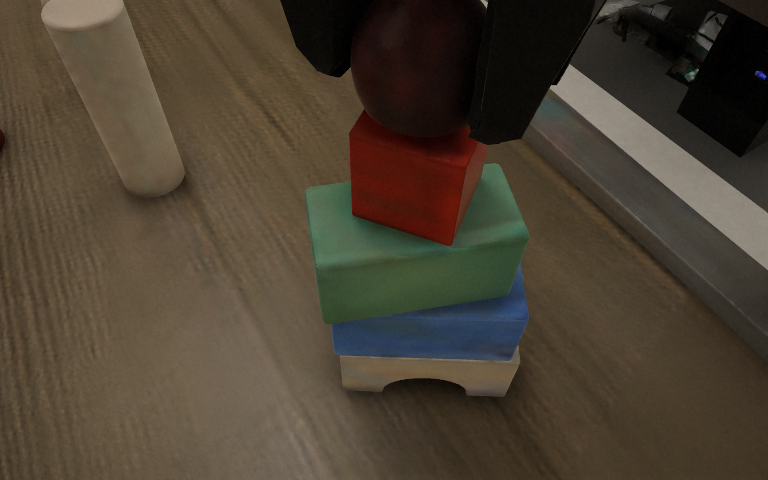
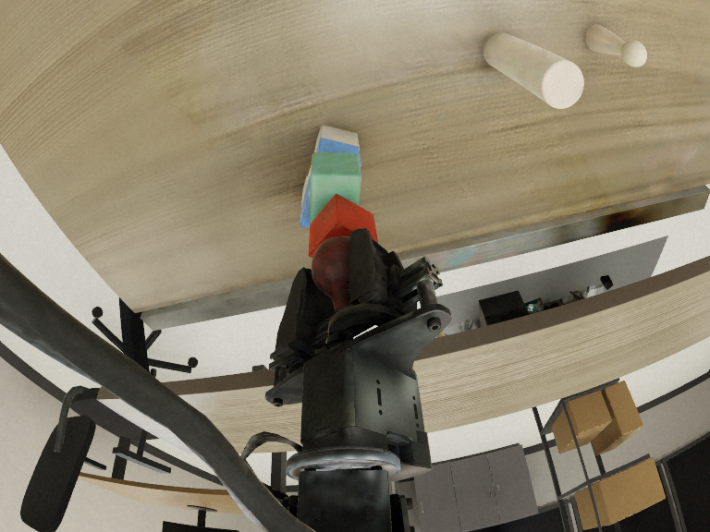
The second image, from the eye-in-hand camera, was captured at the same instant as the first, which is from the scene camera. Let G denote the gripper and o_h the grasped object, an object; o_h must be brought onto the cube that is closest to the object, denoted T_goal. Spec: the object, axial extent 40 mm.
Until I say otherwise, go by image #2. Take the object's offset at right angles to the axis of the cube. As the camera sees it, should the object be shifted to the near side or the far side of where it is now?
the far side
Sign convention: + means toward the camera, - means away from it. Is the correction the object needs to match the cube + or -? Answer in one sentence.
The correction is -.
